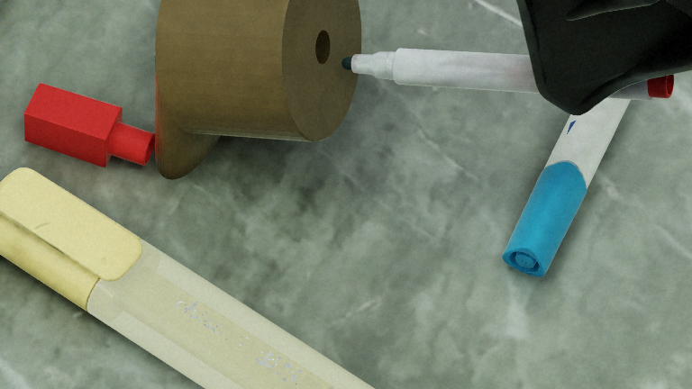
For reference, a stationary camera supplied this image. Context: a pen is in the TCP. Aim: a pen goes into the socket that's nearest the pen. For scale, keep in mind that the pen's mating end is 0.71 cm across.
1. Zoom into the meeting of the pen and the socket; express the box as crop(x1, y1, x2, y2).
crop(280, 0, 430, 150)
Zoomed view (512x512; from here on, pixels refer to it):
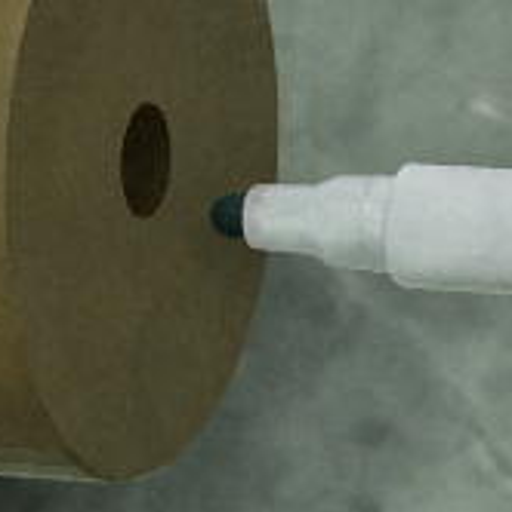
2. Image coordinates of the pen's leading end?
(211,213)
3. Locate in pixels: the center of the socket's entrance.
(146,160)
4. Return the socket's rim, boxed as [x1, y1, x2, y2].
[120, 102, 170, 218]
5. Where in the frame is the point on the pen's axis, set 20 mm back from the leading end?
(460,228)
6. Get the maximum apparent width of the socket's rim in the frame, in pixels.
116 px
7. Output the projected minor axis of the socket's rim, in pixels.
49 px
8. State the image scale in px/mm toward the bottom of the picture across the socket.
13.3
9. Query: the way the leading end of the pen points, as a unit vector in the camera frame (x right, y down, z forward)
[-0.92, -0.07, 0.39]
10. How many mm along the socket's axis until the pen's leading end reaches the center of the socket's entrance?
5.9 mm
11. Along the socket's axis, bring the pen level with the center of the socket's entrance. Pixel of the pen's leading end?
(140,209)
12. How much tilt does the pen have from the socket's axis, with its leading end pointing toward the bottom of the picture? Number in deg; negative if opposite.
0
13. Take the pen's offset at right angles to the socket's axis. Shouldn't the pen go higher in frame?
Yes
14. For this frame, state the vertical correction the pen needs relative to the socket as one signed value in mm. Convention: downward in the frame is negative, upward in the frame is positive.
+3.7 mm
